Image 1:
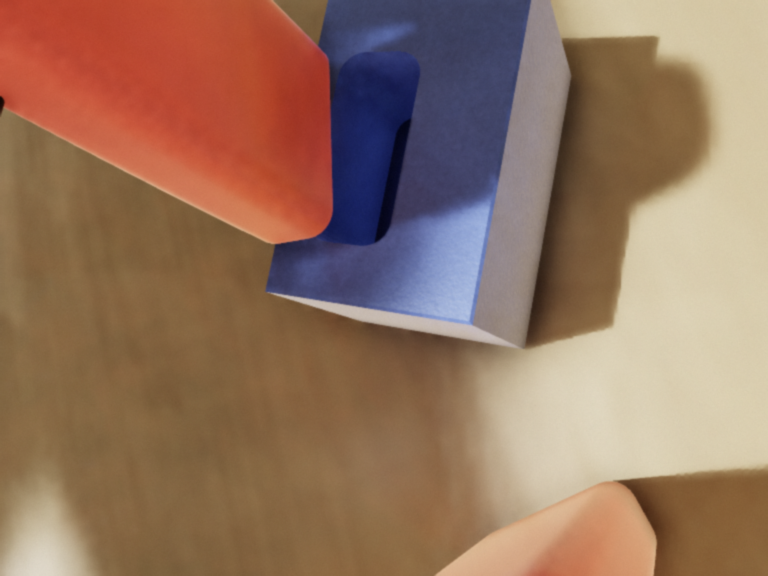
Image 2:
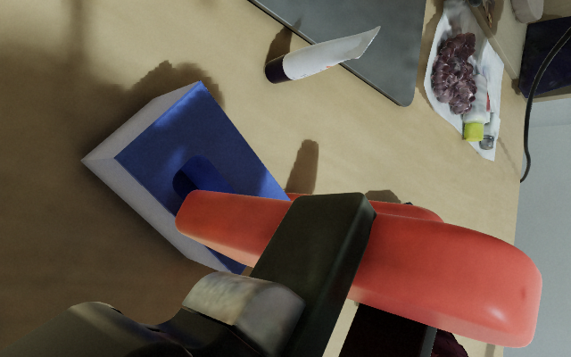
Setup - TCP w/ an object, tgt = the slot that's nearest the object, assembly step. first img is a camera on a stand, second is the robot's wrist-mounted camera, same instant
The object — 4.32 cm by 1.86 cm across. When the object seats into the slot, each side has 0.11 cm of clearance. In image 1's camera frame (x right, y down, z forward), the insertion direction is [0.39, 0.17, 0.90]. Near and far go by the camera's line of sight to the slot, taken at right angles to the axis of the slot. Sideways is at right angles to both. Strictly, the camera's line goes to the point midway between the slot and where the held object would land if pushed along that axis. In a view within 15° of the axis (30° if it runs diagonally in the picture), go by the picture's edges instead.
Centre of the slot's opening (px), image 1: [363, 146]
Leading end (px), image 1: [293, 145]
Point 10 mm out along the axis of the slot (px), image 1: [343, 128]
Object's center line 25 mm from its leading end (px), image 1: [222, 91]
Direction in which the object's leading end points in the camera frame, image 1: [0.39, 0.19, 0.90]
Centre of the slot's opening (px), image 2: [216, 201]
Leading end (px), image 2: [222, 228]
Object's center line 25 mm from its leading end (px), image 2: [258, 237]
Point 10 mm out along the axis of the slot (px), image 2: [228, 202]
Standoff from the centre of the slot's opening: 11.7 mm
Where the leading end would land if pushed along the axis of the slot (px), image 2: [208, 225]
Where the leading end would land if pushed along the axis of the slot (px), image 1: [319, 163]

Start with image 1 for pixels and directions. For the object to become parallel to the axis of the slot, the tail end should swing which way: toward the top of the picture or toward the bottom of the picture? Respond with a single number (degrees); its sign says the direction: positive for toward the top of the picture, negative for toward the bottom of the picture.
0

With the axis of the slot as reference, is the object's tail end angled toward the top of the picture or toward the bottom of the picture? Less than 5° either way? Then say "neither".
neither

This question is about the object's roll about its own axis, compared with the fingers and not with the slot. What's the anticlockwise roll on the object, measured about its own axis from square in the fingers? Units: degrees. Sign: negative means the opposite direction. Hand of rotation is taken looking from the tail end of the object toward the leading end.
+14

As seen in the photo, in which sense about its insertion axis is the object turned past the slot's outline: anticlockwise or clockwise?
anticlockwise

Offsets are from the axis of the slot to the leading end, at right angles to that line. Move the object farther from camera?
No

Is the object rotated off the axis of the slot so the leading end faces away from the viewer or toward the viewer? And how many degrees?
Toward, 1°

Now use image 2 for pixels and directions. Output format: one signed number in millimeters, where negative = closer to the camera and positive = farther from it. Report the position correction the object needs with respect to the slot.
1.4
